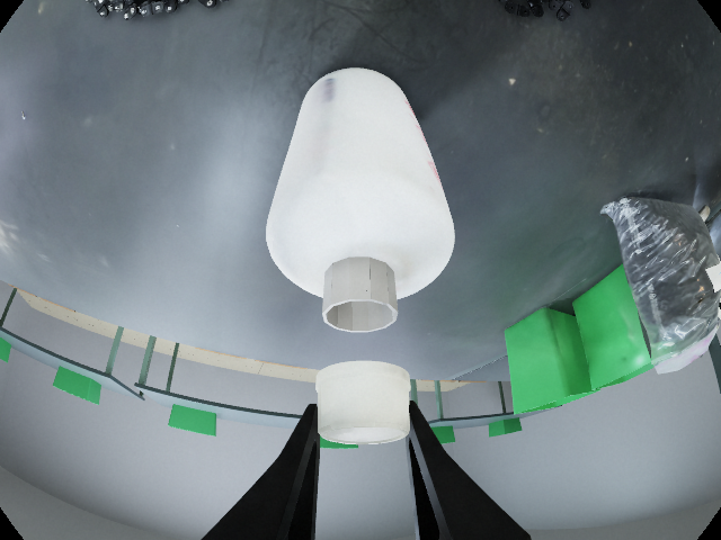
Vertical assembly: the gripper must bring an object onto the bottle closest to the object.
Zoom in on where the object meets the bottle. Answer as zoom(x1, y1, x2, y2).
zoom(260, 270, 460, 470)
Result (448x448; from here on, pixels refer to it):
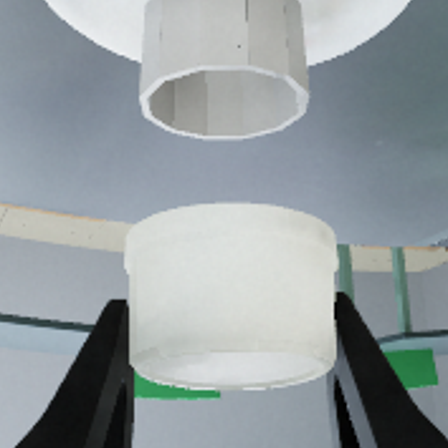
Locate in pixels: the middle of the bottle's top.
(224, 106)
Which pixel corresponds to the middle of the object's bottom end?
(231, 244)
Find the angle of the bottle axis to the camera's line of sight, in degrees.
64°
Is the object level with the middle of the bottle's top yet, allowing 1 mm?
No
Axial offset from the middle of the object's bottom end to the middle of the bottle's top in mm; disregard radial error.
23.8 mm
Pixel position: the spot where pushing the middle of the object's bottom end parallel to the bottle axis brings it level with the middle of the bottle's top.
(229, 133)
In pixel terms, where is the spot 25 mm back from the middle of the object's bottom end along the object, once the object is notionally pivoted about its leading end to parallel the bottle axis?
(233, 372)
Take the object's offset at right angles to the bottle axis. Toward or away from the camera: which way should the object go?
Toward the camera
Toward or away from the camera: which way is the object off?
Away from the camera
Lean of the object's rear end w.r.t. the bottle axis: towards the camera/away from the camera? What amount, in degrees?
Towards, 10°
